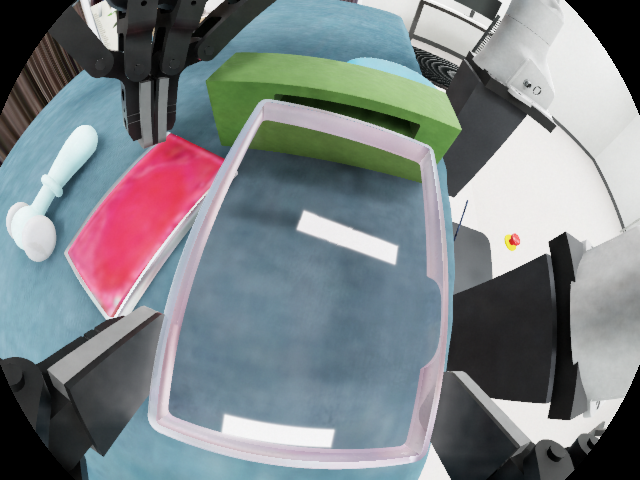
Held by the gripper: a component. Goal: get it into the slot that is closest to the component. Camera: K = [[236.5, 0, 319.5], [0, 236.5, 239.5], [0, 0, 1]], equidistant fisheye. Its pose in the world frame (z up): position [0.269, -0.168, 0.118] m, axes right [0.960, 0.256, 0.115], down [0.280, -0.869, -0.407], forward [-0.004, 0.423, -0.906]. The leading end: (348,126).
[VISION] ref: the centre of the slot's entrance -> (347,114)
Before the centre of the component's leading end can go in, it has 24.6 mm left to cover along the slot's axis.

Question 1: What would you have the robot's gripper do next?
Roll the component 4 degrees counterclockwise, as seen from its tail end. Move the component 1.3 mm left and 9.9 mm to the far side. Then slide it straight in.

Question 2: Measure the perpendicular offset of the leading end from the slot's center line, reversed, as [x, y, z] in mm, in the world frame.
[-0.2, 0.0, -10.0]

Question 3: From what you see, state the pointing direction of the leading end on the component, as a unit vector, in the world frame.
[-0.09, 1.00, 0.01]

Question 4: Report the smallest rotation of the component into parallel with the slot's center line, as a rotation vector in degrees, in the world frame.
[0, 0, 1]

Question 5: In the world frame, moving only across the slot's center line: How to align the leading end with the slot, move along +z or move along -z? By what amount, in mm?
10.0 mm -z
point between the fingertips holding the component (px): (306,374)
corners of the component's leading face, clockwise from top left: (263,96), (432,145), (420,160), (263,117)
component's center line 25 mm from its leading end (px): (342,164)
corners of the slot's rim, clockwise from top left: (274,93), (421,124), (412,140), (274,111)
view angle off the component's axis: 37 degrees
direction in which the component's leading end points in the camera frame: [0.17, -0.89, 0.41]
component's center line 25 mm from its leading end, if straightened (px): (344,164)
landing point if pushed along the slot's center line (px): (351,100)
